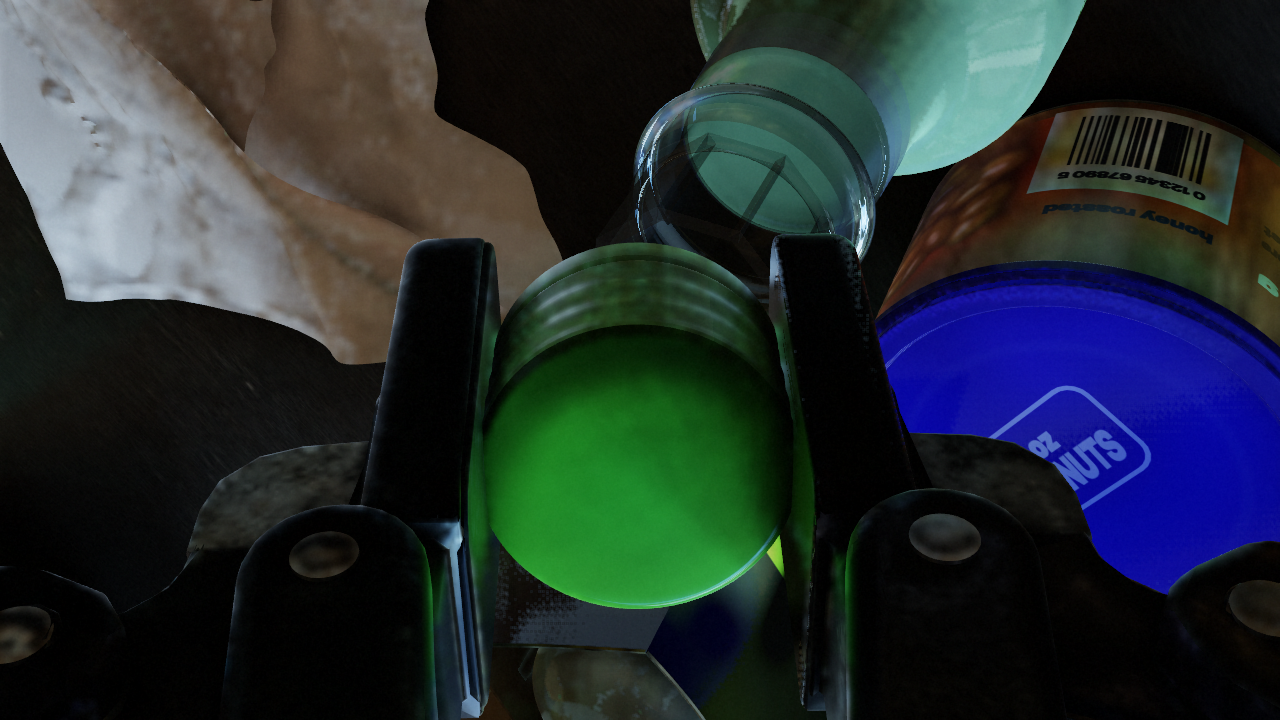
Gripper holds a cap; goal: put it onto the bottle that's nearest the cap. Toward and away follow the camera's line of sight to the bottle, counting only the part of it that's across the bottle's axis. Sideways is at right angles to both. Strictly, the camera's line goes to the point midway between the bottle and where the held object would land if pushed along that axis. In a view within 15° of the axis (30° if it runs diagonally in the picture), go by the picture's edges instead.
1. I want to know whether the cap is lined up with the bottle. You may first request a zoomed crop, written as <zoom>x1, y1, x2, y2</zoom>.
<zoom>450, 90, 900, 540</zoom>
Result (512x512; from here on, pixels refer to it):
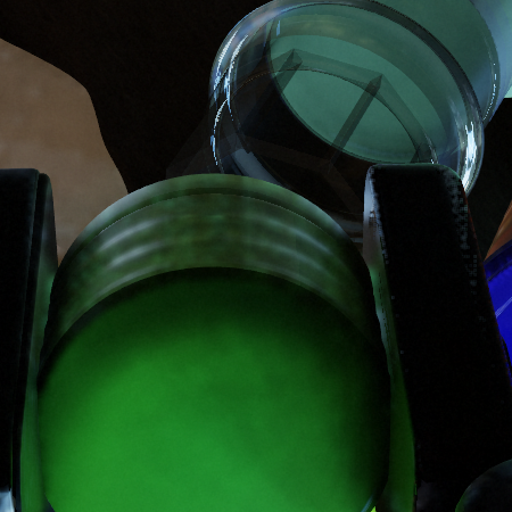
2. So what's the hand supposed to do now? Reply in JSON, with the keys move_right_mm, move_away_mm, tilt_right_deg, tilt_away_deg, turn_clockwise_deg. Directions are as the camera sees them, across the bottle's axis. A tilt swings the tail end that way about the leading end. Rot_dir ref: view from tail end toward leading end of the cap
{"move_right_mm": 0.3, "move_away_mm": -0.2, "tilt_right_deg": -13, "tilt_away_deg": 24, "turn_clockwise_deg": 0}
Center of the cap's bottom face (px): (213, 327)
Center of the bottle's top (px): (271, 240)
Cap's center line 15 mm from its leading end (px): (213, 420)
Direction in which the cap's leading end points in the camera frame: [0.00, -0.42, 0.91]
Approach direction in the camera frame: [0.37, -0.60, 0.71]
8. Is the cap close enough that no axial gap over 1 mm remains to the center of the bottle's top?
No
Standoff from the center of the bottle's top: 11.9 mm
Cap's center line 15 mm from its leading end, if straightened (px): (134, 455)
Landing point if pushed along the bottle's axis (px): (267, 240)
